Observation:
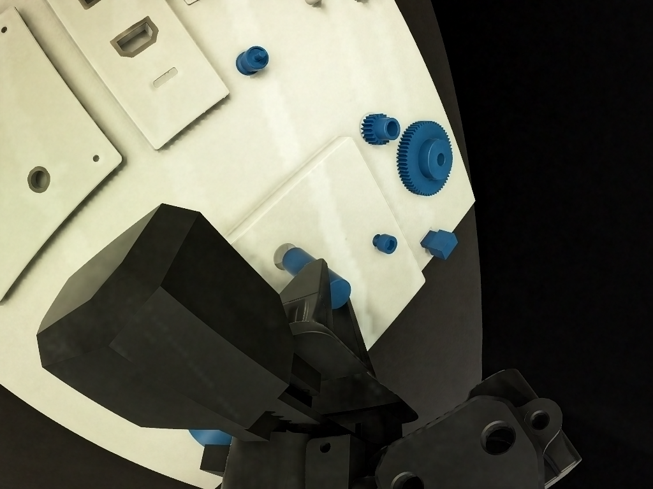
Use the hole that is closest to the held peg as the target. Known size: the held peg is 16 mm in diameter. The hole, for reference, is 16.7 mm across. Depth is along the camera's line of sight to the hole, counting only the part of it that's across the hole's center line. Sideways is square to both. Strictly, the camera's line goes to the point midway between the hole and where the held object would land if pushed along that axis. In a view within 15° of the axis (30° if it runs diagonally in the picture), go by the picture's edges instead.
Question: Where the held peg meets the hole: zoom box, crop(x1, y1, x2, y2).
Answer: crop(240, 210, 350, 320)
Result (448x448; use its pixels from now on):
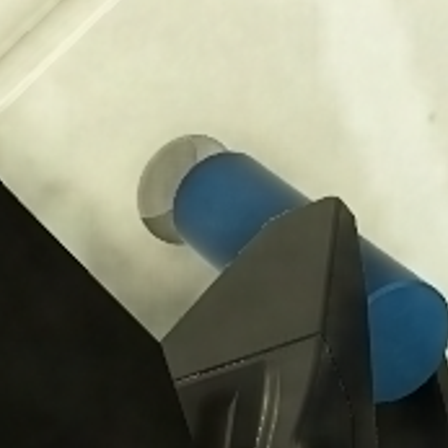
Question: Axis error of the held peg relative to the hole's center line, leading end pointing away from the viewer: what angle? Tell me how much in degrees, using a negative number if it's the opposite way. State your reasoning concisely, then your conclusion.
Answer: If it were straight, the held peg would be seen about 34° from end-on
It's seen about 33° from end-on
Its back end leans 34 - 33 = 1° toward the viewer, so its leading end points away from the viewer
Answer: +1
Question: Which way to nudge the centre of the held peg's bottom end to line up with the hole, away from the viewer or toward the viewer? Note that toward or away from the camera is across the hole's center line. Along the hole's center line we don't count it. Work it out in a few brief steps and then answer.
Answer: Leading end at (221, 202), hole at (189, 190)
Gap along the axis ≈ 4.5 mm
Pushed straight in, it lands at (207, 194)
Its miss has a component of 16.7 px away from the viewer
Scale that way ≈ 5.67 px/mm
Offset = 16.7 / 5.67 = 2.9 mm
Answer: Toward
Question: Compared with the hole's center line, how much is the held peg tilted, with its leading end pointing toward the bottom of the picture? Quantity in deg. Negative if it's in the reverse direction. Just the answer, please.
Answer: -5
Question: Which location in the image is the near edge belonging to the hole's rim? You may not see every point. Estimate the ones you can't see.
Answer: (147, 165)
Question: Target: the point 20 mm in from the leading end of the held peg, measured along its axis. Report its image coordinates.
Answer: (284, 253)
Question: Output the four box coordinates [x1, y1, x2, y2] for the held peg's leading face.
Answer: [171, 150, 270, 253]
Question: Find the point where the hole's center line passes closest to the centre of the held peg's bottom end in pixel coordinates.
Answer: (203, 199)
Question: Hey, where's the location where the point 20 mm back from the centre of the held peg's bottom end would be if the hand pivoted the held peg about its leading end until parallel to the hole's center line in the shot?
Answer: (292, 243)
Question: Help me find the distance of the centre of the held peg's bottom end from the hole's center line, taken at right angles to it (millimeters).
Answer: 3.1
